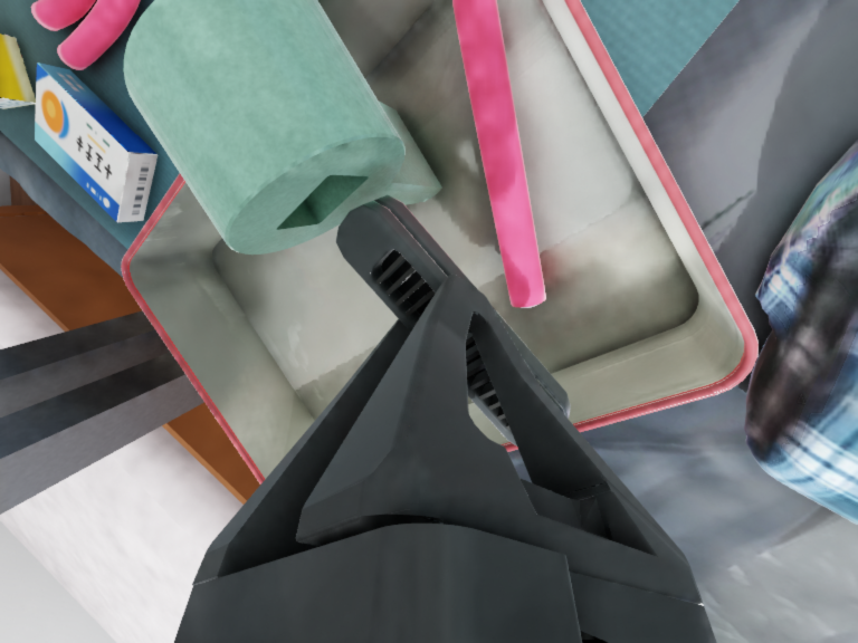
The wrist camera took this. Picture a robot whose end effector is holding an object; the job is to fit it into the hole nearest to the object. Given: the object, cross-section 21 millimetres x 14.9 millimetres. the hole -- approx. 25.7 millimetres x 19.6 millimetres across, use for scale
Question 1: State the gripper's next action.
Swing the object's rear end 9.8° to the left, pivoting on its leading end. Roll it 8.1° clockwise, as seen from its rear end. Move the object 7.1 mm to the left and 3.4 mm toward the viewer. Then slide it straight in.

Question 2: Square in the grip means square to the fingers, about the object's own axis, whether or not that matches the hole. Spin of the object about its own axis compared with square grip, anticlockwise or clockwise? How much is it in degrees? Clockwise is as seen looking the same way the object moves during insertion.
Anticlockwise, 4.0°

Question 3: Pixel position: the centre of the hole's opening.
[323, 202]

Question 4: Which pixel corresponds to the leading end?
[357, 212]

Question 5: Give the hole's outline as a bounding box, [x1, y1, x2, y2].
[274, 174, 370, 230]

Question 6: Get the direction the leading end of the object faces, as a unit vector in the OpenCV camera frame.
[-0.66, -0.75, -0.09]

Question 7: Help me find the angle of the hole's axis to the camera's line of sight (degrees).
71.0°

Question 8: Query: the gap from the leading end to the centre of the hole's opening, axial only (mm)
6.6 mm

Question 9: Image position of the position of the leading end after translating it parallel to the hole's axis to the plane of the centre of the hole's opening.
[345, 194]

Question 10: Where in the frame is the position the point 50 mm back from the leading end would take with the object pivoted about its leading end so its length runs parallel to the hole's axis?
[442, 349]
